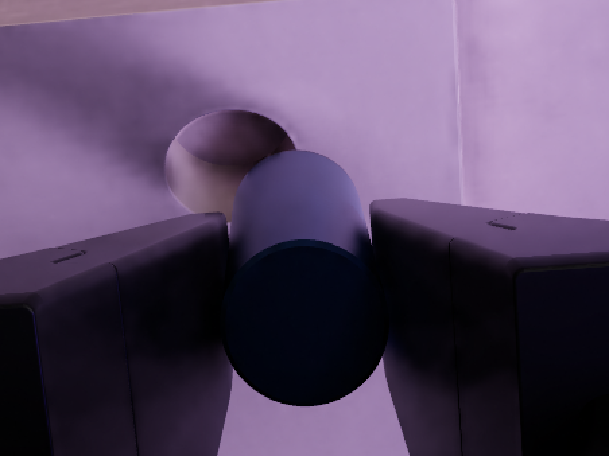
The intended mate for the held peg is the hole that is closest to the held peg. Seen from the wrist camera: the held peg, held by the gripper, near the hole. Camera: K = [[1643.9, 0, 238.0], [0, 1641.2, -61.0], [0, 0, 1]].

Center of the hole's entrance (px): (231, 167)
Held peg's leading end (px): (296, 212)
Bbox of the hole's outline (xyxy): [166, 111, 297, 222]
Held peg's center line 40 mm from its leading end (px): (302, 297)
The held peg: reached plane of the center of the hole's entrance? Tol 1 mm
No
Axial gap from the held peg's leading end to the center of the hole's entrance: 11.7 mm
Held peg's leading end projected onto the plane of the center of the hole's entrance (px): (292, 160)
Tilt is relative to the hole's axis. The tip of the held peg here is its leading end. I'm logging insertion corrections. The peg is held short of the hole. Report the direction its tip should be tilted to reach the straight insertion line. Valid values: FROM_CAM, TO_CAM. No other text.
TO_CAM
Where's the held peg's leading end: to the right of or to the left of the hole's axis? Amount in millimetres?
Right, 7.9 mm
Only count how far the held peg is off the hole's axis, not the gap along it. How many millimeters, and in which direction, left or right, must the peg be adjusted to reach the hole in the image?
7.9 mm, left
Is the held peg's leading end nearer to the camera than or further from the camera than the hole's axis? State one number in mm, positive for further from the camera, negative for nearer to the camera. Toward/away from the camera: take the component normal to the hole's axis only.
-0.5
